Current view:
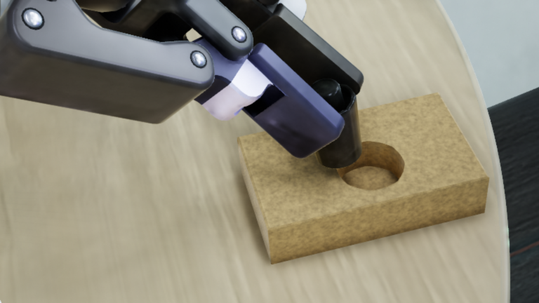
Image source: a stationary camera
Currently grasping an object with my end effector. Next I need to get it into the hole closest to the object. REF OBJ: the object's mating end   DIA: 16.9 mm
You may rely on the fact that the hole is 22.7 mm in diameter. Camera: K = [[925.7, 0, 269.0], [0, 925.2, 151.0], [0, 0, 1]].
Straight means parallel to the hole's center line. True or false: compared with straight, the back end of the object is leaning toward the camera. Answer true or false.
false
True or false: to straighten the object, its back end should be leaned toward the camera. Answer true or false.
true
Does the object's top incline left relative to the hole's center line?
yes
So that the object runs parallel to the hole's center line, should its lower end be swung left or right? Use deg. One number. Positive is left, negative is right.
9
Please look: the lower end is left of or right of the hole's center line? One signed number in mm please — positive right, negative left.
-10.3
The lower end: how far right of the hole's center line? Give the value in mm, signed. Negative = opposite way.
-10.3
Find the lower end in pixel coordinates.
(339, 152)
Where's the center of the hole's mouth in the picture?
(370, 165)
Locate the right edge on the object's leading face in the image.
(362, 149)
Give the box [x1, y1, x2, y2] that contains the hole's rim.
[335, 141, 404, 190]
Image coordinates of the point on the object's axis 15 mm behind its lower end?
(331, 119)
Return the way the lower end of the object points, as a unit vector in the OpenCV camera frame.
[0.22, 0.72, 0.66]
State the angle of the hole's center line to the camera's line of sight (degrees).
44
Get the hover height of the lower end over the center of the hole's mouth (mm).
5.1
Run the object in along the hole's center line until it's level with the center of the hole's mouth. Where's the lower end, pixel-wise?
(339, 163)
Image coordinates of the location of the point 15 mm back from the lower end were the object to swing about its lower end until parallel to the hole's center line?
(338, 119)
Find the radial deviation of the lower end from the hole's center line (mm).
10.3
